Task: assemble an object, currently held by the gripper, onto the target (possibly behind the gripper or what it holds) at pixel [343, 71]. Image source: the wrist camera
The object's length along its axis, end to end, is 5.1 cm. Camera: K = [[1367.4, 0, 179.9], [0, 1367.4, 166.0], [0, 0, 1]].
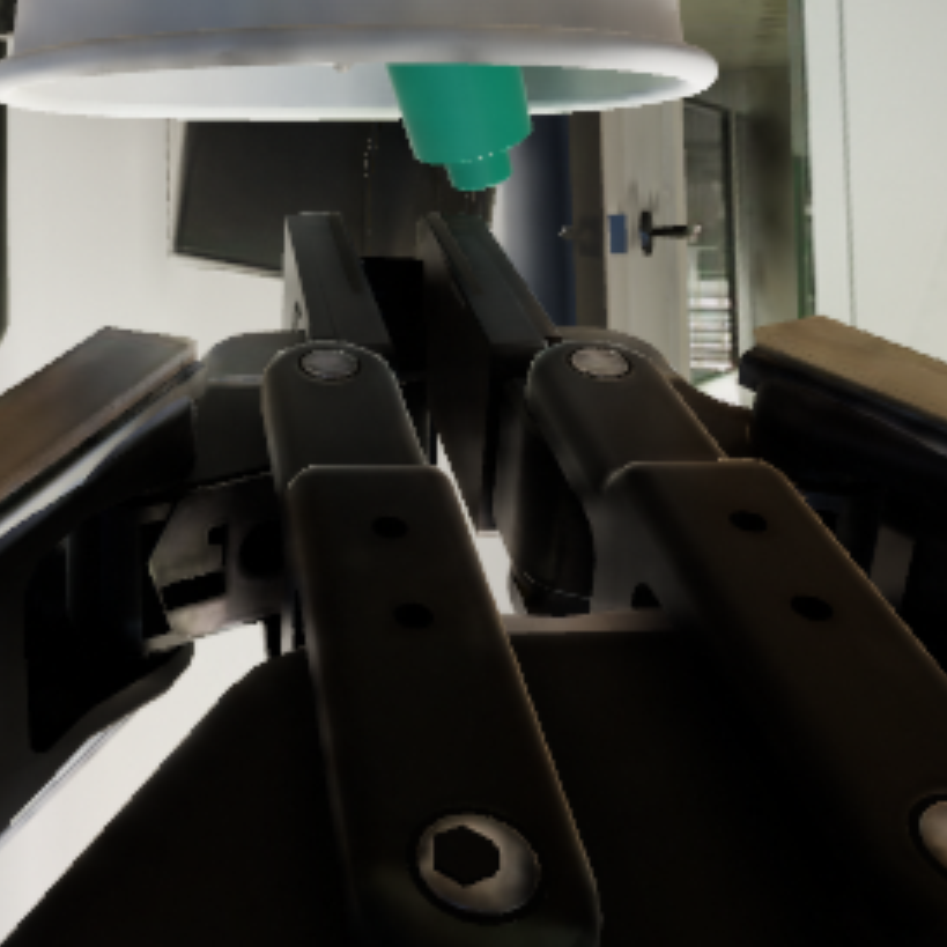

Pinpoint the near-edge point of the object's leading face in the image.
(379, 260)

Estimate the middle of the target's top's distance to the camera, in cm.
17.8 cm

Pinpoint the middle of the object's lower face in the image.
(378, 258)

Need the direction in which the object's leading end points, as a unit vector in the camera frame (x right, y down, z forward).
[-0.01, -1.00, 0.03]

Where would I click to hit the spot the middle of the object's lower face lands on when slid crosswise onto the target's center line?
(347, 255)

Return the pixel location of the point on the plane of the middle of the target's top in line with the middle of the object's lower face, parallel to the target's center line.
(373, 64)

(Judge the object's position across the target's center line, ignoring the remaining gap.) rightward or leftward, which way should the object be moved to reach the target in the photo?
leftward

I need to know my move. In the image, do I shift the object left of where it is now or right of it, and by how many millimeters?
Left of it, 3.8 mm

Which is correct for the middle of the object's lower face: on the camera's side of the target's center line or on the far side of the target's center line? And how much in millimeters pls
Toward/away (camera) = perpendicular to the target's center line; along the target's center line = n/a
Unclear from this view: somewhere between 17.0 mm to the camera's side and 3.0 mm to the far side. A closer look or another angle would help.
